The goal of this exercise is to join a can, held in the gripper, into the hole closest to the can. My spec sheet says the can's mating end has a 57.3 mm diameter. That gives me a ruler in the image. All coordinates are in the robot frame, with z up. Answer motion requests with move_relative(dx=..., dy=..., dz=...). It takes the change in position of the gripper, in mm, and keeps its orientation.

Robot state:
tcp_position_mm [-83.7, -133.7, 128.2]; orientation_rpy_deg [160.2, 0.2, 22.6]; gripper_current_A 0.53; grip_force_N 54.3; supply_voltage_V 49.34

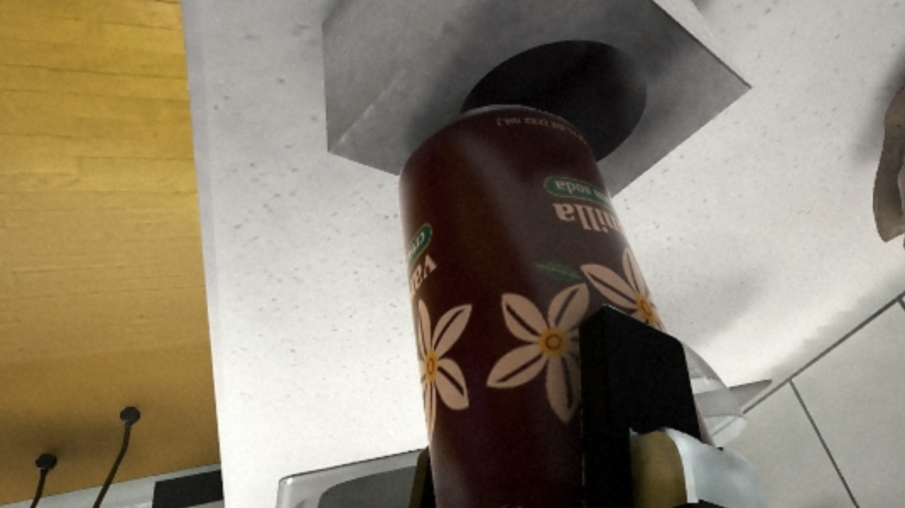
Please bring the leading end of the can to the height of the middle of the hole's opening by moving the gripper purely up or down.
move_relative(dx=0.0, dy=0.0, dz=-1.4)
